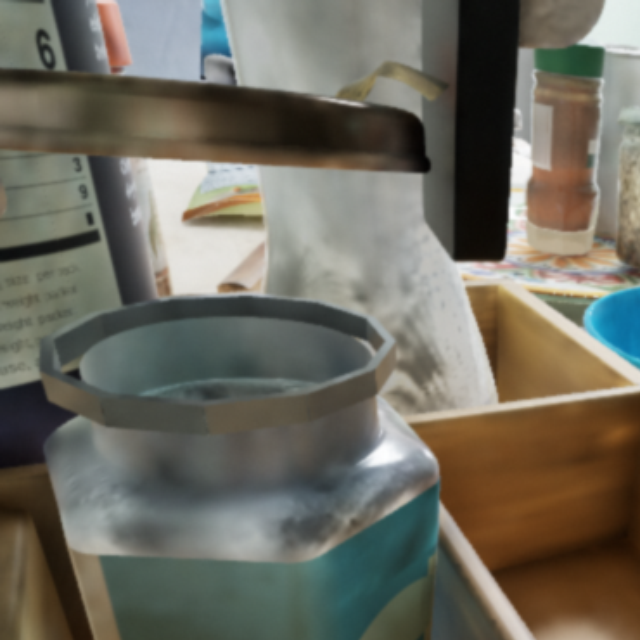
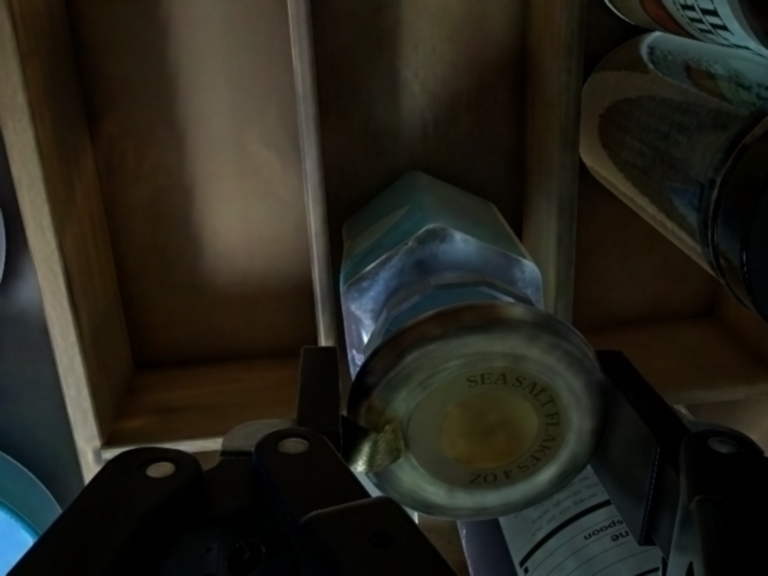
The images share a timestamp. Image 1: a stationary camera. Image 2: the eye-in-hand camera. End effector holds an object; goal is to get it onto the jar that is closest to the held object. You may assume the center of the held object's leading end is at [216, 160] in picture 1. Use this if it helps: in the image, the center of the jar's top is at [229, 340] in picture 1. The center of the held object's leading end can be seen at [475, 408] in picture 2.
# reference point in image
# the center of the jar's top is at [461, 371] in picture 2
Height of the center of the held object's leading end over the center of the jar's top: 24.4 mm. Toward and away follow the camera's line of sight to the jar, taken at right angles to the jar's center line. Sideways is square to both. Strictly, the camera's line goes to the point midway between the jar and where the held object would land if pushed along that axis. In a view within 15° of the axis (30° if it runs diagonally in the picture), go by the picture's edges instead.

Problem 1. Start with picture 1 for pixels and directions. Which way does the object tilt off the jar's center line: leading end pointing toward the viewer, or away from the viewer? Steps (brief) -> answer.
Leading end at [216, 160]
10 mm back along its center line: [203, 68]
If it were straight, that would be at [202, 67]
The difference has a component of 1.2 px away from the viewer
At about 0.79 px/mm, that's 1.2 / 0.79 = 1.5 mm
Its tail end leans asin(1.5 / 10) = 9° that way, so its leading end points toward the viewer
Final answer: Toward
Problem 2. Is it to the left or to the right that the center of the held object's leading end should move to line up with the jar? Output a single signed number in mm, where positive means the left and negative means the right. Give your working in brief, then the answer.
Leading end at [216, 160], jar at [229, 340]
Gap along the axis ≈ 24.4 mm
Pushed straight on, it lands at [246, 352]
Its miss has a component of 15.0 px to the right
Scale that way ≈ 8.11 px/mm
Offset = 15.0 / 8.11 = 1.8 mm
Final answer: 1.8
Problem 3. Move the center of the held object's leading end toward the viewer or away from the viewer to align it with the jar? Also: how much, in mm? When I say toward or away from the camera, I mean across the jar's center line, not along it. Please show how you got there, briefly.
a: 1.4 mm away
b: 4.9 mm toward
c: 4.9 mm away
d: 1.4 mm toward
Picture 1: leading end at [216, 160], jar at [229, 340]
Picture 2: leading end at [475, 408], jar at [461, 371]
Let g be the gap along the axis, d the offset away from picture 1's camera, and s the offset to the right in picture 1
s ≈ 1.8 mm
In picture 1 it looks 21.3 mm out along the axis: 0.94 g + 0.34 d = 21.3
In picture 2 it looks 7.7 mm out along the axis: 0.5 g + 0.8 d - 0.32 s = 7.7
Solving: g = 24.4 mm, d = -4.9 mm
Final answer: c
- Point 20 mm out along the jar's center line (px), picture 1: [204, 190]
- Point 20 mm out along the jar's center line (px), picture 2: [478, 418]
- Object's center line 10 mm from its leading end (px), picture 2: [484, 443]
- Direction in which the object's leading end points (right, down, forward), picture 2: [-0.07, -0.52, 0.85]
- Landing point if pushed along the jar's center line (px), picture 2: [454, 351]
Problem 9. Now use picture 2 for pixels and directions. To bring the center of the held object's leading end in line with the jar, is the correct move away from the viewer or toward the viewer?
Away
